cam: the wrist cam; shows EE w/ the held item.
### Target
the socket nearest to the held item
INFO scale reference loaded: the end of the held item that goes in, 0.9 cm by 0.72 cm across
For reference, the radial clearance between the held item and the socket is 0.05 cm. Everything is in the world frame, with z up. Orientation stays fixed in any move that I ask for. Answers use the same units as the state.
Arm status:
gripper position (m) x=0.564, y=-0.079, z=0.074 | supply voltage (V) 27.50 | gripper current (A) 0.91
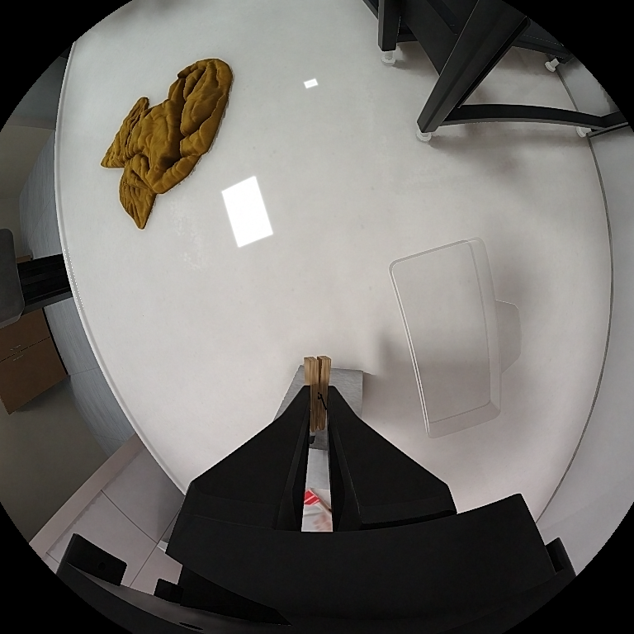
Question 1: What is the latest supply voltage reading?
27.50 V
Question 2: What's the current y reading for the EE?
-0.079 m
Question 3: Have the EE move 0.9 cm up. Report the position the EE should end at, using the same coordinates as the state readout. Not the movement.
x=0.564, y=-0.079, z=0.083
